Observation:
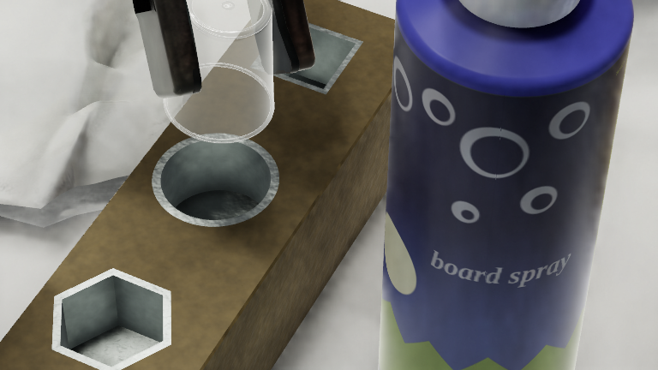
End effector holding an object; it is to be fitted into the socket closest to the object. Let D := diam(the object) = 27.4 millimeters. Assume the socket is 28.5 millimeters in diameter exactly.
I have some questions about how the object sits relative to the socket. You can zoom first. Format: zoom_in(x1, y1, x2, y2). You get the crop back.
zoom_in(80, 30, 400, 350)
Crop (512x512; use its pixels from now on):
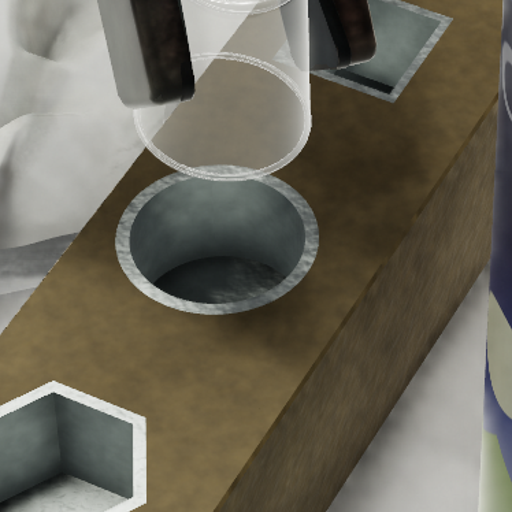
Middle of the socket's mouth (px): (217, 238)
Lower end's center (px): (222, 117)
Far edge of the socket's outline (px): (214, 174)
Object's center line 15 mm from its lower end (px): (229, 47)
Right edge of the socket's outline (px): (305, 233)
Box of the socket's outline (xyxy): [129, 174, 305, 303]
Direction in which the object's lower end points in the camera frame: [-0.11, 0.67, 0.73]
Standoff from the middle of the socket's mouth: 0.0299 m
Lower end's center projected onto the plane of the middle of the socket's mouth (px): (228, 248)
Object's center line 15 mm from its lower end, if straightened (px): (219, 47)
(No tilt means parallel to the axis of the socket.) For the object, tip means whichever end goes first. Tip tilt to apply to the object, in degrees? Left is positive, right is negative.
-6°
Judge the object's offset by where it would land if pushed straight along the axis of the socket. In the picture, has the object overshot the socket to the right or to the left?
It has overshot to the right.
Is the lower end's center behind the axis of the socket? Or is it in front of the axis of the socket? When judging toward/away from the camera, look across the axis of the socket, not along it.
In front
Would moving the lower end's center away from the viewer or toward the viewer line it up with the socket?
Away
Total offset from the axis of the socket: 0.0029 m
